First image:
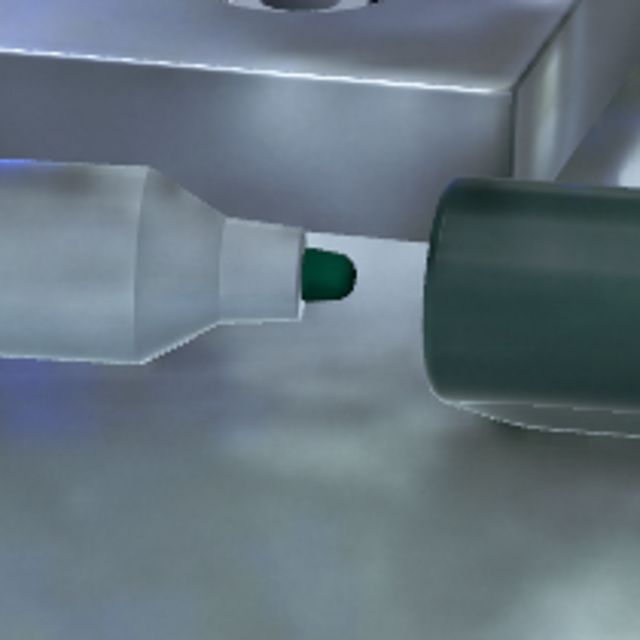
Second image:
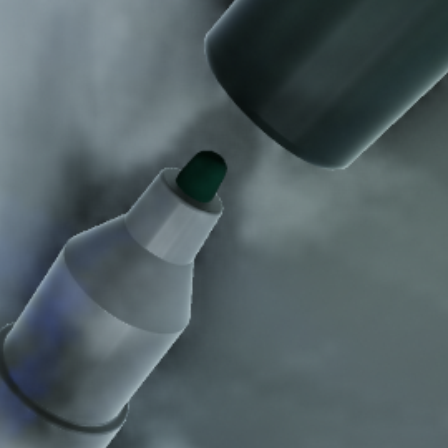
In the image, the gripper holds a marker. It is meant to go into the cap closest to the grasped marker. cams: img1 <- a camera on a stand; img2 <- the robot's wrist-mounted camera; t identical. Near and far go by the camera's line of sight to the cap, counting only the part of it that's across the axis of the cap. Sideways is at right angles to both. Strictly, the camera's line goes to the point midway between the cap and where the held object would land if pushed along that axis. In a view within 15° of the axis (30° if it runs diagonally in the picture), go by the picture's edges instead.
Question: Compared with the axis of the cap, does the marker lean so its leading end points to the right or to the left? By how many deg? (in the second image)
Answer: 8° left
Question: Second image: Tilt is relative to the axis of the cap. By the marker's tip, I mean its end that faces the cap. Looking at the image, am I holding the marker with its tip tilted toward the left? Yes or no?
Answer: Yes
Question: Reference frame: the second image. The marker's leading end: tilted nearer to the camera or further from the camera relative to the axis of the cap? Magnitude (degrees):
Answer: 1° further
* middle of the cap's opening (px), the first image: (445, 287)
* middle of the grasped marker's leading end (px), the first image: (355, 277)
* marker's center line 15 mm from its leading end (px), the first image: (159, 266)
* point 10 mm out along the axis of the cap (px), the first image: (316, 278)
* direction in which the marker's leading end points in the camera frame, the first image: [0.99, 0.06, -0.13]
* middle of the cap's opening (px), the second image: (275, 102)
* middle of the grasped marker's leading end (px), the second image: (217, 155)
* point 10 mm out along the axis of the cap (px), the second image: (200, 181)
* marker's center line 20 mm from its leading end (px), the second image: (108, 309)
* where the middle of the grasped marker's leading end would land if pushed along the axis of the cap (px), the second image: (270, 98)
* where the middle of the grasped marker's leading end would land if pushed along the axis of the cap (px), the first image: (447, 284)
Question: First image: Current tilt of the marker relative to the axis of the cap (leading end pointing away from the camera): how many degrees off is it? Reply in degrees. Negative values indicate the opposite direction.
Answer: 8
